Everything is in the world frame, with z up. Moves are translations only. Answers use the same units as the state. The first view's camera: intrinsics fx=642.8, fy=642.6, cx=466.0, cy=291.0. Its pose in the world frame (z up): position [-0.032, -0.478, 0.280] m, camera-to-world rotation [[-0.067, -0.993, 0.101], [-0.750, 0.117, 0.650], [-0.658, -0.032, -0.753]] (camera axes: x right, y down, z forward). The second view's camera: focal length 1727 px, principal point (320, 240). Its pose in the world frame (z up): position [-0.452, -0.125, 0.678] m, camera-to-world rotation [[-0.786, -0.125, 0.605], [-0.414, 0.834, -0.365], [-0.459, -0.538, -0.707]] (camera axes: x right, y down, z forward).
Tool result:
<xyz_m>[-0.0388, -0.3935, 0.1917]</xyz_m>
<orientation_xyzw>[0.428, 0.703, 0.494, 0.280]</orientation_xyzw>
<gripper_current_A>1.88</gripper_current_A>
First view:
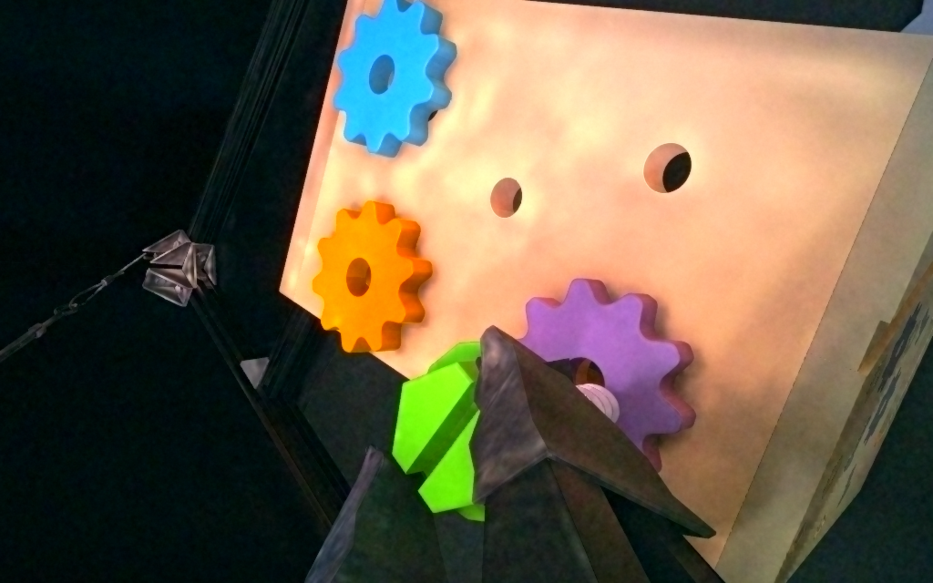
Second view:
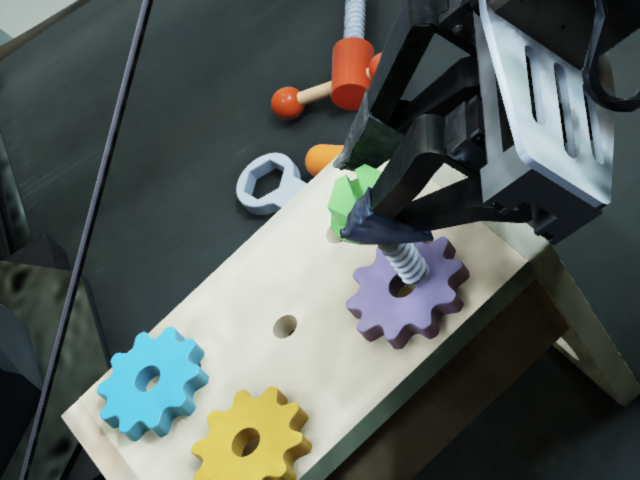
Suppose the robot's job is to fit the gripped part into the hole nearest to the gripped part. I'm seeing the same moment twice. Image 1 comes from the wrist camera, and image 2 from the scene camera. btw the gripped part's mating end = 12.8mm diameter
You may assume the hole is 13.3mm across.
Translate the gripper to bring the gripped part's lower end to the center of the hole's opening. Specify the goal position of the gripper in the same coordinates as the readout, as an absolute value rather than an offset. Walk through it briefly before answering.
Now at [-0.0388, -0.3935, 0.1917]
Move by [0.0056, 0.0054, -0.0008]
x: -0.0388 + 0.0056 = -0.0332
y: -0.3935 + 0.0054 = -0.3881
z: 0.1917 - 0.0008 = 0.1909
So: [-0.0332, -0.3881, 0.1909]

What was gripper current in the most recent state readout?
1.88 A
